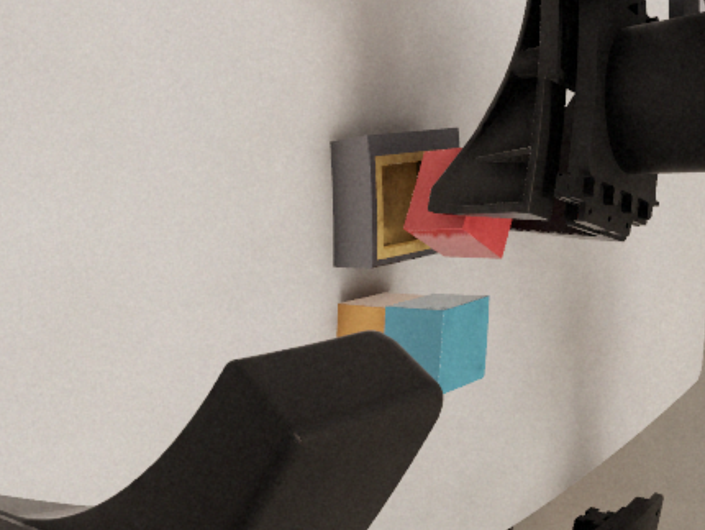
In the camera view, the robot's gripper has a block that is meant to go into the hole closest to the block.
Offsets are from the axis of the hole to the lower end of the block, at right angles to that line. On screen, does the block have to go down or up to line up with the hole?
Up
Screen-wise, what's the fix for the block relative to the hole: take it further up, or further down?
Take it further up on the screen.
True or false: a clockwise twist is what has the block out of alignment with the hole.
True
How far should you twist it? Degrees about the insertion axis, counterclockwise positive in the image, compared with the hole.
+27.3
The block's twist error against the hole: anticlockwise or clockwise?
The twist error is clockwise.
